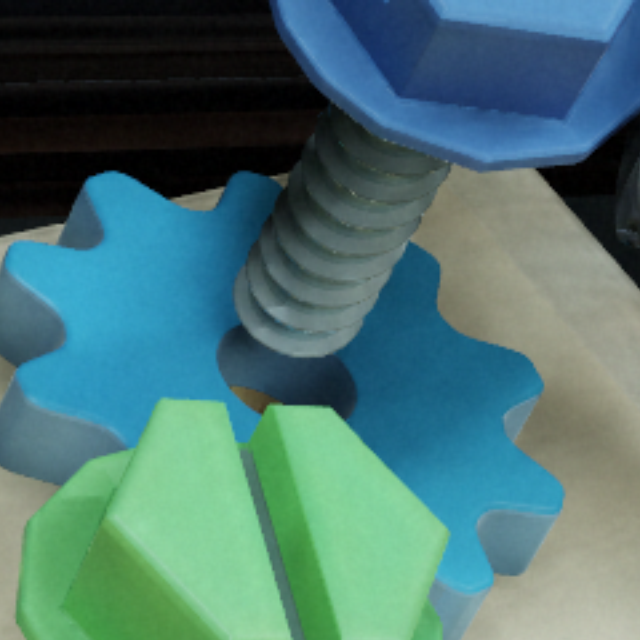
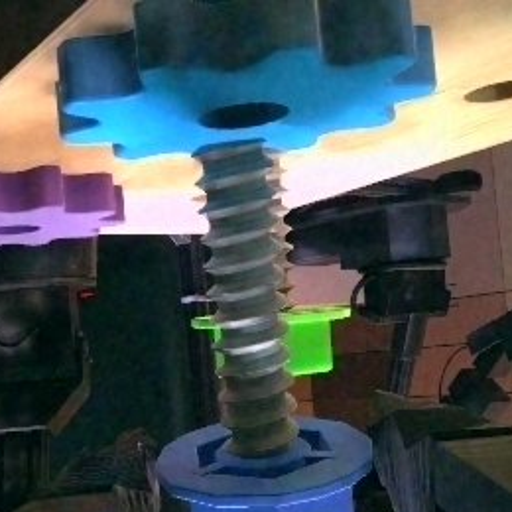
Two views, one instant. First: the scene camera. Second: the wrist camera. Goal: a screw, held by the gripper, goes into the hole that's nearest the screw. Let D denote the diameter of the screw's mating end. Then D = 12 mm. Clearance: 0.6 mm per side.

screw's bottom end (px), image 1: [285, 312]
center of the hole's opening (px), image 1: [287, 374]
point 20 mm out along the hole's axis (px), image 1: [372, 212]
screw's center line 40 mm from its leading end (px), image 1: [430, 47]
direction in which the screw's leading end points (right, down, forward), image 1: [-0.29, 0.51, 0.81]
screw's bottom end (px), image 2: [227, 141]
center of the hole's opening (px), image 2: [243, 117]
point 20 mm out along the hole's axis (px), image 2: [256, 254]
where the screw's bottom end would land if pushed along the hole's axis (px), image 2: [224, 113]
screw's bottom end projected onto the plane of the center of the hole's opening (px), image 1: [269, 343]
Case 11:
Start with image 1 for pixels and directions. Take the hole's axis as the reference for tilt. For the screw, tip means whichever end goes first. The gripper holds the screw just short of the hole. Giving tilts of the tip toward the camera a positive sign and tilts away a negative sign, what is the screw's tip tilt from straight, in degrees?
-14.3°
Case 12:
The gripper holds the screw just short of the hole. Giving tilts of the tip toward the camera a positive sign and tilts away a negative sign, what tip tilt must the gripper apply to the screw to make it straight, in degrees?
+14.3°
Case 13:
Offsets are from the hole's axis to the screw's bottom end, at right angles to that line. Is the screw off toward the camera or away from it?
away
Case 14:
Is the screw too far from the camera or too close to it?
Too far from the camera, by 2.8 mm.
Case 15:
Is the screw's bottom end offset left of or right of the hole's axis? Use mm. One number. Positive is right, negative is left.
-2.6
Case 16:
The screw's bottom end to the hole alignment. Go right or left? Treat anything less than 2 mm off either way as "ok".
right
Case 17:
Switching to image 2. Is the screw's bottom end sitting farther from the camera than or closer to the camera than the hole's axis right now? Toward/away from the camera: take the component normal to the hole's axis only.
closer
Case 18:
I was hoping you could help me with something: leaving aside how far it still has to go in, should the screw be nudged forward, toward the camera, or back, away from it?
back
